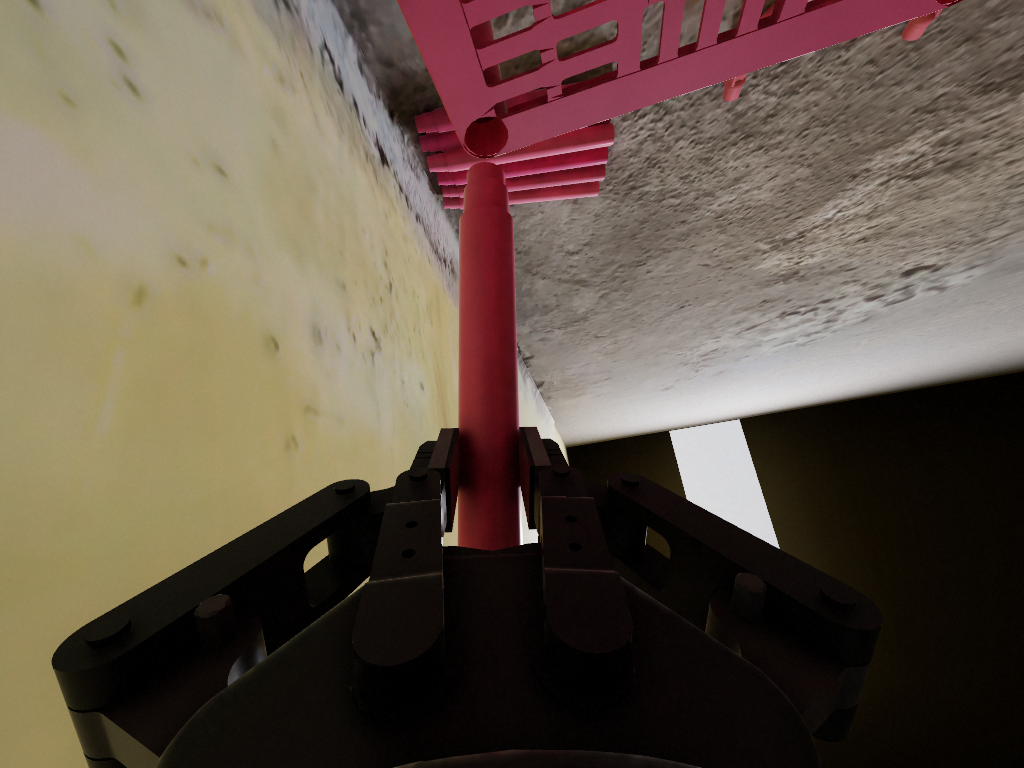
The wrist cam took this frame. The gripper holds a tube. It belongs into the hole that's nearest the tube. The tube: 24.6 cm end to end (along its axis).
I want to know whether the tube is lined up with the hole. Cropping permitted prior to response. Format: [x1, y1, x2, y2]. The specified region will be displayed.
[370, 60, 600, 290]
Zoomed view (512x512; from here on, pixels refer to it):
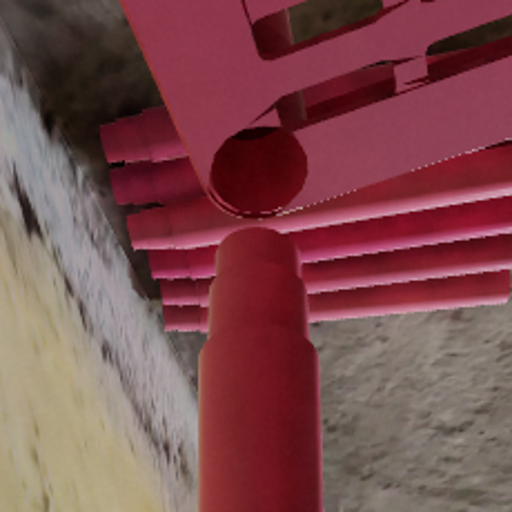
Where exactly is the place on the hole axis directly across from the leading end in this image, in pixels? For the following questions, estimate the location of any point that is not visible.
[273, 257]
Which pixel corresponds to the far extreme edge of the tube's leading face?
[263, 289]
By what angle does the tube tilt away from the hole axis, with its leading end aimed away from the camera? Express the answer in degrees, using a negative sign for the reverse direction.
-3.6
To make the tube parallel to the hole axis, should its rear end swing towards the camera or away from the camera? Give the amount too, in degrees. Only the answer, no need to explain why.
towards, 3.6°
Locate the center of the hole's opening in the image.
[259, 171]
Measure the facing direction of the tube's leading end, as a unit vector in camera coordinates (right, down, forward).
[-0.02, -0.98, 0.22]
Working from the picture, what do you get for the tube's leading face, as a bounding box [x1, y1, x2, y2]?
[215, 226, 300, 289]
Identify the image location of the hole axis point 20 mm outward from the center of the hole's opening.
[271, 244]
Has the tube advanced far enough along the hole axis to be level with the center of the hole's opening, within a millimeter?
no
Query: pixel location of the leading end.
[258, 259]
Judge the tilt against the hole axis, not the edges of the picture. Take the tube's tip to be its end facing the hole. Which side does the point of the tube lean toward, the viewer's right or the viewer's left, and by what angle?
The viewer's right, 7.0°
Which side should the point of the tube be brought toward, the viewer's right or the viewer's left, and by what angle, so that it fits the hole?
The viewer's left, 7.0°
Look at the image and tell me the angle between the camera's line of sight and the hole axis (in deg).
41.5°
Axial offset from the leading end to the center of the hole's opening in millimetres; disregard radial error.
23.4 mm
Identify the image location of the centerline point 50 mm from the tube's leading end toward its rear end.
[260, 476]
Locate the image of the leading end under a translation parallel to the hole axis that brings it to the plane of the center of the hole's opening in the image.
[244, 173]
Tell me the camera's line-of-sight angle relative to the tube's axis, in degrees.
49.8°
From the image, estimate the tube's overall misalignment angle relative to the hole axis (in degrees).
7.9°
